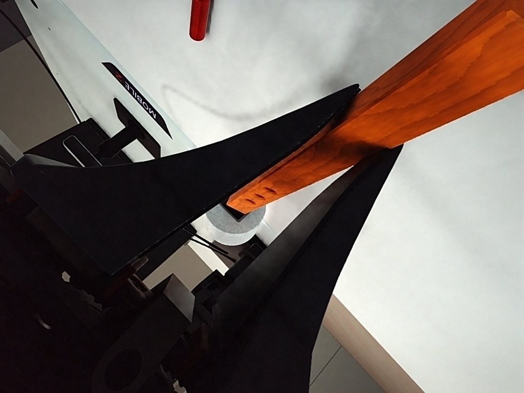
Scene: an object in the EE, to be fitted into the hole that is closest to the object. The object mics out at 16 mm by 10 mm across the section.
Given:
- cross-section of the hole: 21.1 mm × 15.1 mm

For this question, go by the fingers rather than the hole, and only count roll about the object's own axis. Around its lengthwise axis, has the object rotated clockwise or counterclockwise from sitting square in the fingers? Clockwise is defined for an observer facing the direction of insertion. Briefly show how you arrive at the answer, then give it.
Across its leading end, its midline runs from [228, 198] to [248, 208]
Square in the fingers, that would run from [231, 195] to [245, 211]
So it's rolled about 22° counterclockwise
=> Counterclockwise

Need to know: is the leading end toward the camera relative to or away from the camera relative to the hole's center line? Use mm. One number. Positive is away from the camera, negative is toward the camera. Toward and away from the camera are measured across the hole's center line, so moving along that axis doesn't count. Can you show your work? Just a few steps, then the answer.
Leading end at [238, 203], hole at [235, 204]
Gap along the axis ≈ 8.3 mm
Pushed straight in, it lands at [237, 207]
Its miss has a component of 2.5 px toward the camera
Scale that way ≈ 1.26 px/mm
Offset = 2.5 / 1.26 = 2.0 mm
=> -2.0

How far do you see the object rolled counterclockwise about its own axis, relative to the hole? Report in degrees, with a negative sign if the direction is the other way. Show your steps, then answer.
Across its leading end, its midline runs from [228, 198] to [248, 208]
Matched to the hole, that would run from [231, 195] to [245, 211]
So it's rolled about 21° counterclockwise
=> 21

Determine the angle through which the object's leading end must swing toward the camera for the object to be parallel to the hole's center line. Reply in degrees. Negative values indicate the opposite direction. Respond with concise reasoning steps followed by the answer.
Leading end at [238, 203]
50 mm back along its center line: [256, 192]
If it were straight, that would be at [245, 176]
The difference has a component of 11.5 px toward the camera
At about 1.54 px/mm, that's 11.5 / 1.54 = 7.5 mm
Its tail end leans asin(7.5 / 50) = 9° that way, so its leading end points away from the camera
=> 9

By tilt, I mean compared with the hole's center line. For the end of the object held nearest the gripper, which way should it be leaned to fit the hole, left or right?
left

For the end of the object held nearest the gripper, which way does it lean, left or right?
right

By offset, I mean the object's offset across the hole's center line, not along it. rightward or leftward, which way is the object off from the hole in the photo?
rightward

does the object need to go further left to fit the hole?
yes

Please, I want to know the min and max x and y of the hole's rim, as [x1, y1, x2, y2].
[218, 188, 252, 220]

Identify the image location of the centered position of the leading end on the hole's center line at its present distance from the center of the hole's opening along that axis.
[236, 200]
